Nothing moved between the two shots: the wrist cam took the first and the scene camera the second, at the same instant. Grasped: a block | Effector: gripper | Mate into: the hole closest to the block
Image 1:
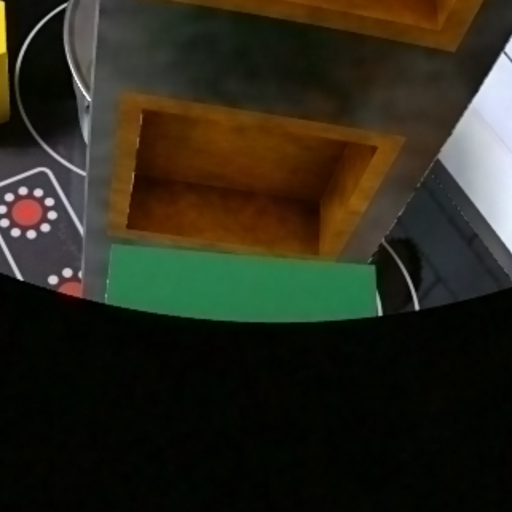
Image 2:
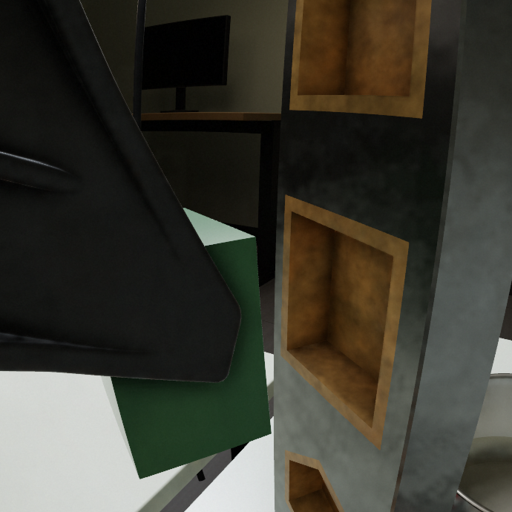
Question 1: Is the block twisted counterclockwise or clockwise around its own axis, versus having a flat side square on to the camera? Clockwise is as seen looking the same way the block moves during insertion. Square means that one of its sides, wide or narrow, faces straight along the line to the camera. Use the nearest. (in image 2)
clockwise

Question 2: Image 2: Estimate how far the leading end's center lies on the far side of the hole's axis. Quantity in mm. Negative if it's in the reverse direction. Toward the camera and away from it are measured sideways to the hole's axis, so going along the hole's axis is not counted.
-1.3

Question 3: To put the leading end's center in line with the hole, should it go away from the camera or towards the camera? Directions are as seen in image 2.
away

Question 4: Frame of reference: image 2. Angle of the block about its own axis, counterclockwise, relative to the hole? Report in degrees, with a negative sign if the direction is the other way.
4

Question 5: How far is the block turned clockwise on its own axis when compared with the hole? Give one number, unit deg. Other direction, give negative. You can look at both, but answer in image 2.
-4
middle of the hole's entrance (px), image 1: (241, 191)
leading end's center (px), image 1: (231, 304)
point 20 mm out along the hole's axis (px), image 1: (234, 289)
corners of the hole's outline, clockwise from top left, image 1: (142, 108), (378, 146), (319, 256), (125, 228)
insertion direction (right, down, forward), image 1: [0.06, -0.84, 0.54]
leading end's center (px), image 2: (221, 310)
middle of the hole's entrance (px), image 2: (328, 313)
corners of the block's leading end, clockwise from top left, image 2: (184, 207), (256, 236), (271, 433), (201, 355)
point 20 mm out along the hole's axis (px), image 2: (247, 329)
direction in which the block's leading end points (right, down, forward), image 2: [0.82, -0.22, 0.52]
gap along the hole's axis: 25.2 mm
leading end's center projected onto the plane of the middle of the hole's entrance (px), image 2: (328, 292)
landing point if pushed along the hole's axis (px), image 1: (240, 175)

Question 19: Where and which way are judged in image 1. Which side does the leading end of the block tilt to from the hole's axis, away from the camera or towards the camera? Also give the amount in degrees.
3° towards
